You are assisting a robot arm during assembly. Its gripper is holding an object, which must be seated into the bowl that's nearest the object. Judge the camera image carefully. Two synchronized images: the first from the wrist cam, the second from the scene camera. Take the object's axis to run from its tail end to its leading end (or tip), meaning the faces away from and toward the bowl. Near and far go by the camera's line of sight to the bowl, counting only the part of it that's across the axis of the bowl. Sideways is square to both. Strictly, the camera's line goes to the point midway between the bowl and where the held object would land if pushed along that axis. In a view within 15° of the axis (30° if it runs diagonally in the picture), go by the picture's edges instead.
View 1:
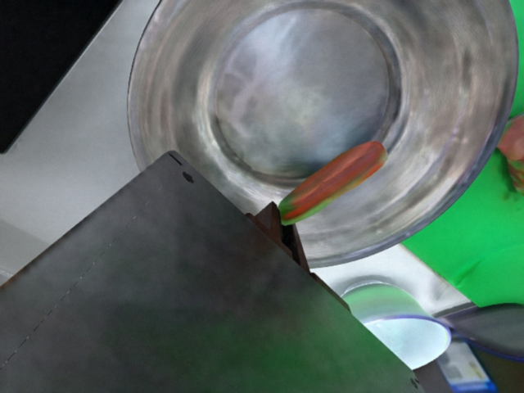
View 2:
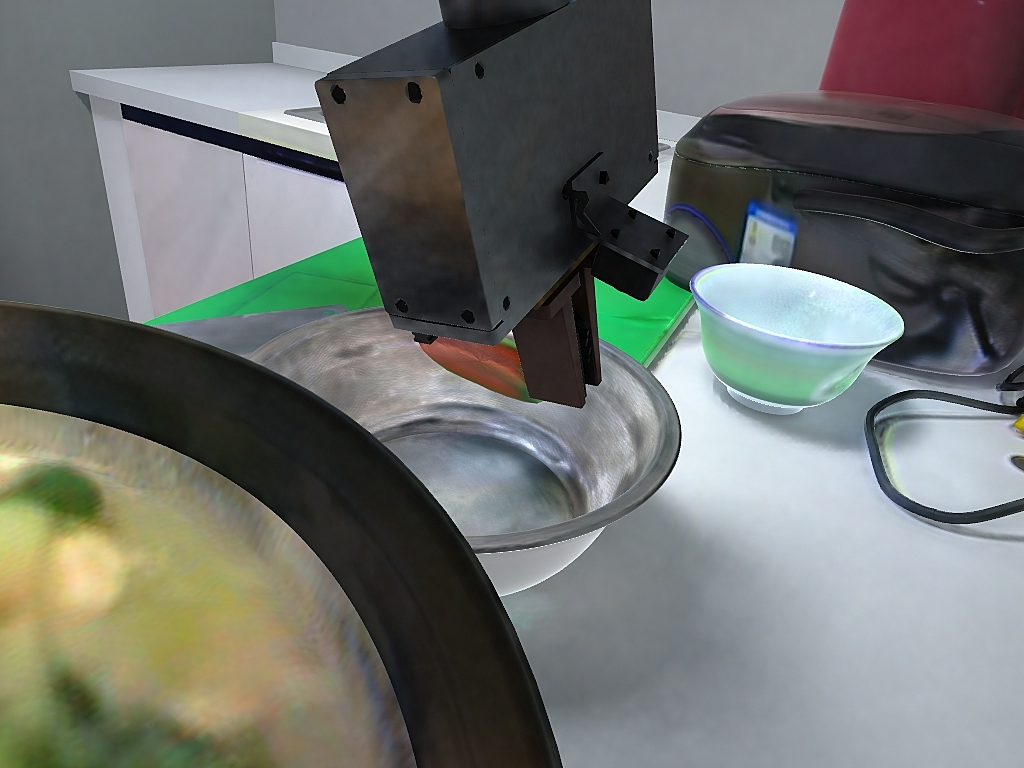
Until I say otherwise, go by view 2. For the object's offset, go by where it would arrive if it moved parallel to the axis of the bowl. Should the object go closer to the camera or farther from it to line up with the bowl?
Closer
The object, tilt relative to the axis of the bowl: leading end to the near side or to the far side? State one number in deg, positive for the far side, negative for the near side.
+1
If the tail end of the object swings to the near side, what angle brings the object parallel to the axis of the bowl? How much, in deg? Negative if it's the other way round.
-1
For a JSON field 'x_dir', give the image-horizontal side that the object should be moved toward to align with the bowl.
left
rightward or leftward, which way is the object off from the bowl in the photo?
rightward
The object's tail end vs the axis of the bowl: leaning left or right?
Right
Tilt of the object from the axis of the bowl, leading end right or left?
Left
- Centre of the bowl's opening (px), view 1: [317, 148]
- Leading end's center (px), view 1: [319, 171]
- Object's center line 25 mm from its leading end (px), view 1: [325, 200]
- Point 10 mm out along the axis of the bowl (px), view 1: [321, 157]
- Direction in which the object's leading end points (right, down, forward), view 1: [-0.01, -0.69, 0.72]
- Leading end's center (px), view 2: [480, 384]
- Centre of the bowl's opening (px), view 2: [453, 395]
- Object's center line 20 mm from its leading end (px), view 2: [487, 348]
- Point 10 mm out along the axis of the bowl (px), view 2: [454, 377]
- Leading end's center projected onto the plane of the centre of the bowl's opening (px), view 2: [479, 391]
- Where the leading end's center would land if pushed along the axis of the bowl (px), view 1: [317, 167]
